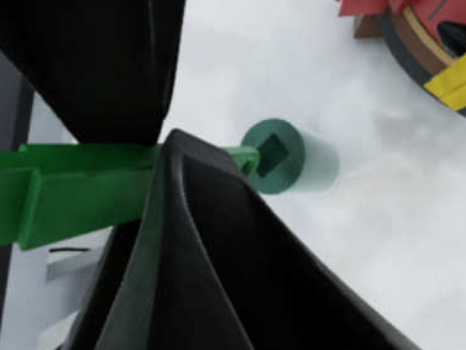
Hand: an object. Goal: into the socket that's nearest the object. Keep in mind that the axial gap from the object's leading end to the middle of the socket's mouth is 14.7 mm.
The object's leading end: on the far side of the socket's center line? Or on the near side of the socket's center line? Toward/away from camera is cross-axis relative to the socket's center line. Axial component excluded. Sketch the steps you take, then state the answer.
Leading end at (251, 164), socket at (267, 155)
Gap along the axis ≈ 14.7 mm
Pushed straight in, it lands at (268, 167)
Its miss has a component of 2.2 px to the near side
Scale that way ≈ 1.65 px/mm
Offset = 2.2 / 1.65 = 1.3 mm
Final answer: Near side
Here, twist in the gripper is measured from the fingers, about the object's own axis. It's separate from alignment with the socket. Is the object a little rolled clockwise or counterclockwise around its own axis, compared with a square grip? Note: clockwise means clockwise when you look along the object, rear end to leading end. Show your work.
Across its leading end, its midline runs from (246, 174) to (256, 155)
Square in the fingers, that would run from (244, 172) to (258, 157)
So it's rolled about 15° counterclockwise
Final answer: Counterclockwise
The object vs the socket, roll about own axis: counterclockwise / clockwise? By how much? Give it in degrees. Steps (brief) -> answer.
Across its leading end, its midline runs from (246, 174) to (256, 155)
Matched to the socket, that would run from (244, 171) to (259, 157)
So it's rolled about 17° counterclockwise
Final answer: Counterclockwise, 17°
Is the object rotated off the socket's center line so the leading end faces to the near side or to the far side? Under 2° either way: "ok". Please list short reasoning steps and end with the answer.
If it were straight, the object would be seen about 36° from end-on
It's seen about 28° from end-on
Its rear end leans 36 - 28 = 8° to the near side, so its leading end points to the far side
Final answer: Far side
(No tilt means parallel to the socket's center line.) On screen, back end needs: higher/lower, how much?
Higher, 8°
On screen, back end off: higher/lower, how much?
Lower, 8°
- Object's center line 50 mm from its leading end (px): (179, 175)
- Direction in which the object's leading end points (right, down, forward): [0.63, 0.01, 0.78]
